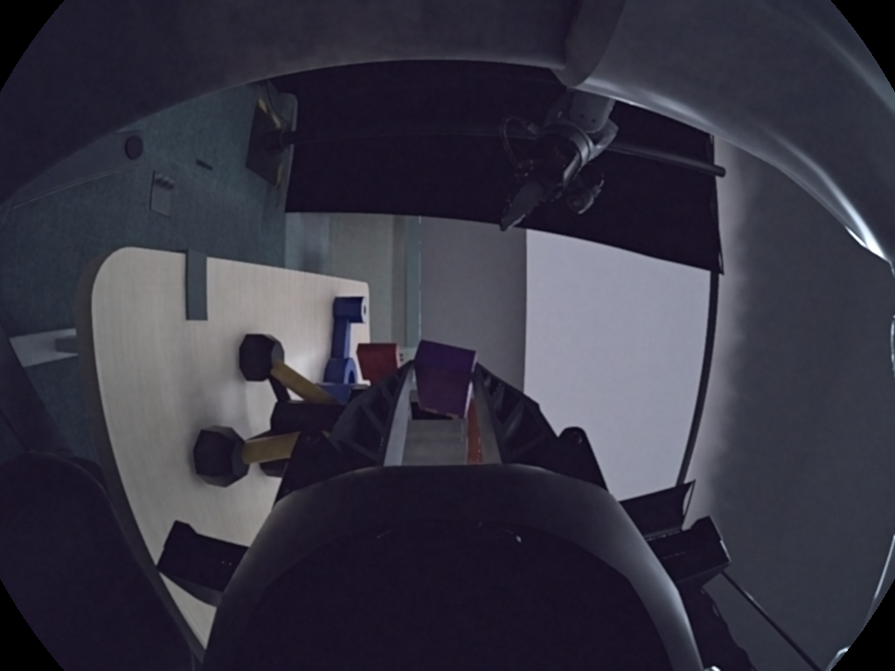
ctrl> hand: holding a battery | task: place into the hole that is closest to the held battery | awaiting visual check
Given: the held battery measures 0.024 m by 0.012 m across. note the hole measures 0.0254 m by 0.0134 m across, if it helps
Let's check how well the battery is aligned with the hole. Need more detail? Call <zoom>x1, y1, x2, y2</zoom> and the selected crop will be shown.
<zoom>380, 290, 570, 480</zoom>
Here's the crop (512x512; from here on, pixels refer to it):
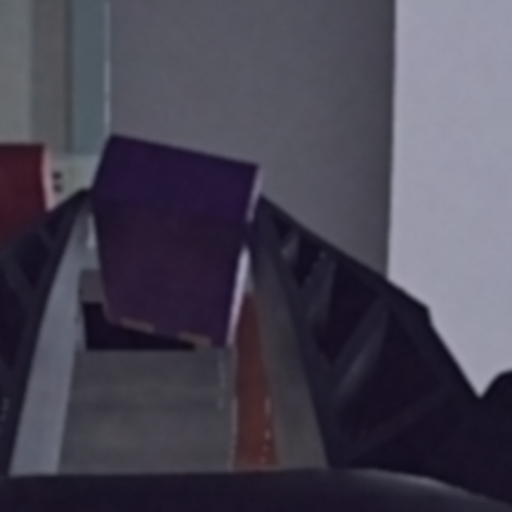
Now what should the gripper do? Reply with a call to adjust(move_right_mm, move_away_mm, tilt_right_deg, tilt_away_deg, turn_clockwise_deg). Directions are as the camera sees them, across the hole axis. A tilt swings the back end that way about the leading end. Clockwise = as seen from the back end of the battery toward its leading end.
adjust(-7.5, 11.7, 1, 12, -15)
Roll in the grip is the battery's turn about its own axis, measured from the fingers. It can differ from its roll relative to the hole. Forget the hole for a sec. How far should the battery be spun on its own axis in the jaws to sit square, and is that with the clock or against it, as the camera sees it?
14 degrees against the clock
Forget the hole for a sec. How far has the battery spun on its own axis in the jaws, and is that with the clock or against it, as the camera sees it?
14 degrees with the clock
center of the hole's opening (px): (136, 325)
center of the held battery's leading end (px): (173, 310)
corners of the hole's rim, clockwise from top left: (79, 300), (194, 300), (196, 351), (77, 351)
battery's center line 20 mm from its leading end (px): (174, 264)
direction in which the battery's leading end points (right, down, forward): [-0.01, 0.57, 0.82]
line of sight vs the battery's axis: 23°
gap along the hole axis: 22.1 mm
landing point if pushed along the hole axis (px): (172, 371)
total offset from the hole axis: 13.9 mm
